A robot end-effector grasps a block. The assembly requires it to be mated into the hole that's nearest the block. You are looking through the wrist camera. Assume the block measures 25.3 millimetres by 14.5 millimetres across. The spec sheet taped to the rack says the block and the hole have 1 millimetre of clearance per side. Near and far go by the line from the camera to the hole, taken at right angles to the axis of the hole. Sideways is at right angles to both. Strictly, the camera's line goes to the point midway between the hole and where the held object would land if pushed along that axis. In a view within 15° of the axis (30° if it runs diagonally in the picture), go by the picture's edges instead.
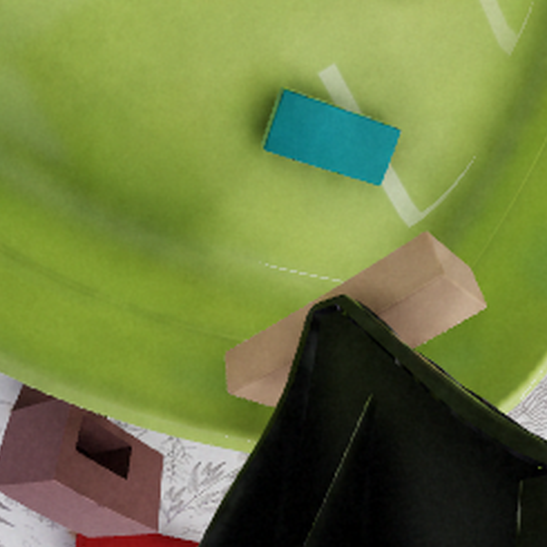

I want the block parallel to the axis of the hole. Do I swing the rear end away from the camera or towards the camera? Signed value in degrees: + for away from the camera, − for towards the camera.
11

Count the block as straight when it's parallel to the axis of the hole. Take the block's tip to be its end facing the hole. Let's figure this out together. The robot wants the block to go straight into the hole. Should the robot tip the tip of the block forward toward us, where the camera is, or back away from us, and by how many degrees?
Forward toward us, 11 degrees.

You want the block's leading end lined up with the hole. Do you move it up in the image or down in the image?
Down

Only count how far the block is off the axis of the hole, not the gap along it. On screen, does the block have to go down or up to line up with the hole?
Down

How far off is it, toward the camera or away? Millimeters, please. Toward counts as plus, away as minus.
+3.7 mm

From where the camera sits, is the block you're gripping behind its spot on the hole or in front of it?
In front

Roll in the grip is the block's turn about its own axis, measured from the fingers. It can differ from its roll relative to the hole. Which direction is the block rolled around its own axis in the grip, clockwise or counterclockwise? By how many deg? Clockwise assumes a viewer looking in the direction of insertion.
Counterclockwise, 10 degrees

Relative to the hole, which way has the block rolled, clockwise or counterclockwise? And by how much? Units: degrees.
Counterclockwise, 11 degrees

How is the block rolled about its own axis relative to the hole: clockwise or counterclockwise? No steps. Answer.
Counterclockwise

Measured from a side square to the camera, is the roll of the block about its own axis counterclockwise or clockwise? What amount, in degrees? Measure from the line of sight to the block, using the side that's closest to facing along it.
Clockwise, 33 degrees
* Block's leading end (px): (255, 383)
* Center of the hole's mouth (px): (105, 448)
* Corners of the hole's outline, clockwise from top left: (83, 413), (132, 445), (127, 480), (75, 450)
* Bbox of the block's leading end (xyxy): [223, 351, 286, 412]
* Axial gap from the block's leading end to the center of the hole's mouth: 79.6 mm
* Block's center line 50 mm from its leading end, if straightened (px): (400, 329)
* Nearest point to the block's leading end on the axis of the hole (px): (269, 405)
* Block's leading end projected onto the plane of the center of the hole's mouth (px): (92, 429)
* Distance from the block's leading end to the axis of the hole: 9.0 mm
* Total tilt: 13 degrees
